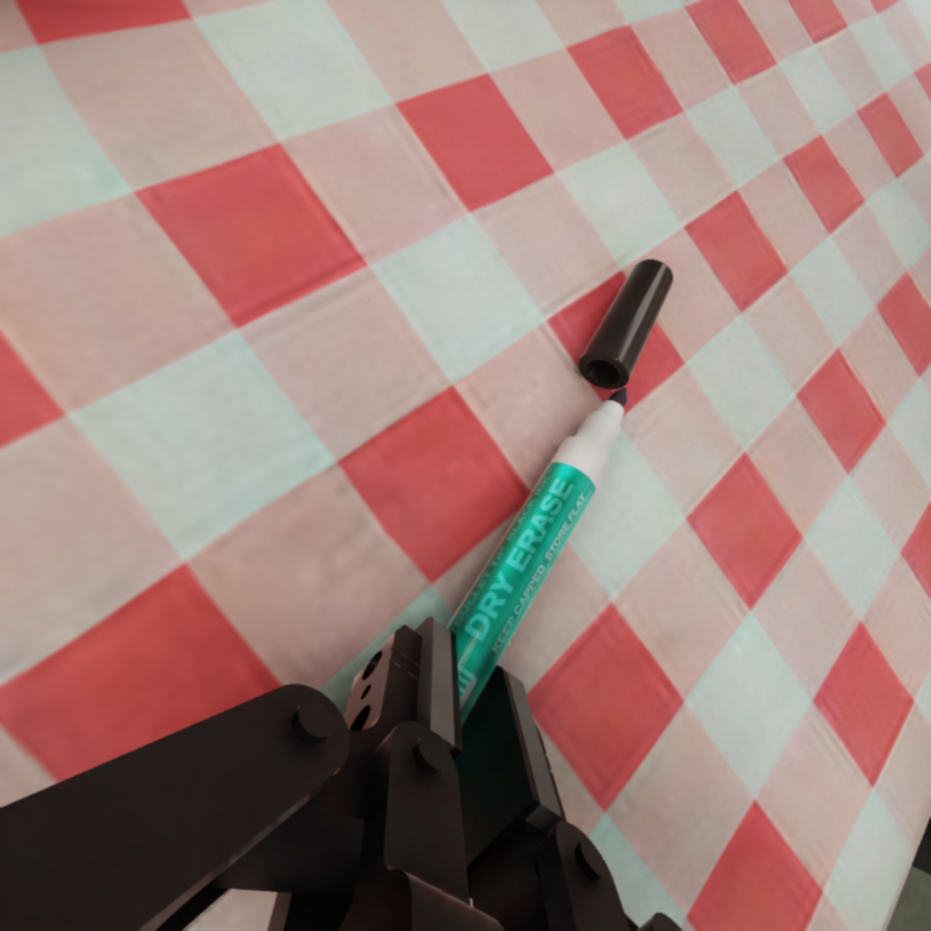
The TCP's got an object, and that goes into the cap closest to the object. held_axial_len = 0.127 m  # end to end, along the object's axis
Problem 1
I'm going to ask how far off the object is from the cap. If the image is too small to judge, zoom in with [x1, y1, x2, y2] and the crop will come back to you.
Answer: [530, 340, 680, 490]
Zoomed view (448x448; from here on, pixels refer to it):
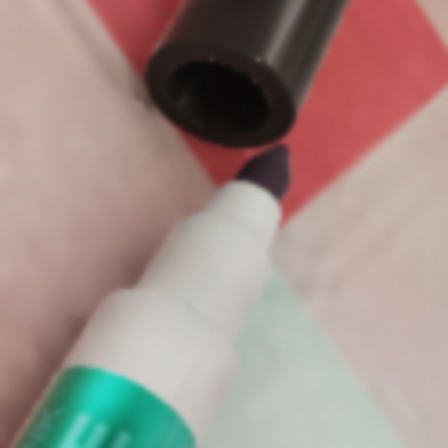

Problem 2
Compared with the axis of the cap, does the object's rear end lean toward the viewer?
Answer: Yes

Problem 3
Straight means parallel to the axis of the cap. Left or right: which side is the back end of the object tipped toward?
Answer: Left

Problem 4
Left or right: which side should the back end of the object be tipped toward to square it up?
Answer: Right

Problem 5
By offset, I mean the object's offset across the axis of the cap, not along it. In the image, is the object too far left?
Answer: No

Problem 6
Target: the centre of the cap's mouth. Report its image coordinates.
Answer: (217, 98)

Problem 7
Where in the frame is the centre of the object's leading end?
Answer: (283, 147)

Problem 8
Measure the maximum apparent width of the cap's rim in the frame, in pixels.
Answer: 107 px

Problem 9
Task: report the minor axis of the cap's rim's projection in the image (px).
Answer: 65 px

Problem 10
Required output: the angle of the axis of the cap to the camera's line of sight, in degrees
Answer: 53°

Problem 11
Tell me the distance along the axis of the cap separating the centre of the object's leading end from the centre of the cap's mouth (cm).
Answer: 0.1 cm

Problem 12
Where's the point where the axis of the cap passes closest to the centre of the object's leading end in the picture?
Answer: (213, 105)

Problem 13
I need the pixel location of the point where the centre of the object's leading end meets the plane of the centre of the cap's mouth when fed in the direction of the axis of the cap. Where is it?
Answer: (286, 140)
